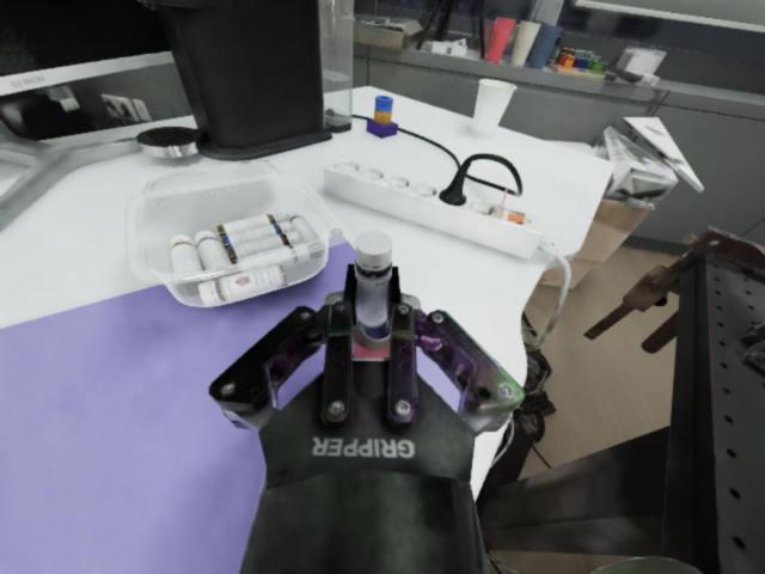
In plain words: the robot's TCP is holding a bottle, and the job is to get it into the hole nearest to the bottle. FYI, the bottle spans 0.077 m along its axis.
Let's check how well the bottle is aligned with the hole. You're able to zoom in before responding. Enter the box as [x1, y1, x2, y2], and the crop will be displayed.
[300, 210, 490, 400]
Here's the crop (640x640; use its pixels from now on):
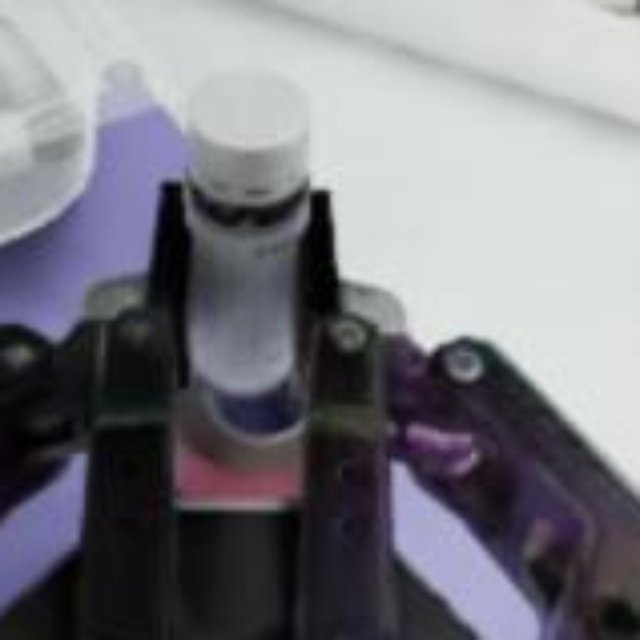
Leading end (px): [242, 361]
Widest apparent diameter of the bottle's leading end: 100 px
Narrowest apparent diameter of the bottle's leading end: 83 px
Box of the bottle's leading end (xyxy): [192, 321, 292, 404]
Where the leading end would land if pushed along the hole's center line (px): [234, 425]
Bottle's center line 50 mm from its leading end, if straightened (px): [262, 205]
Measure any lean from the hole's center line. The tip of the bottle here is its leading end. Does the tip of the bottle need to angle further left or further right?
Further left
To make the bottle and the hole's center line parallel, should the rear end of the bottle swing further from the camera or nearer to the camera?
Further
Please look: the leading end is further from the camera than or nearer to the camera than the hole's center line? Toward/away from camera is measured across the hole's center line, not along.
Nearer
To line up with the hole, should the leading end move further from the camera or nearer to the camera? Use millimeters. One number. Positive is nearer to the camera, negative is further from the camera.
-11.6
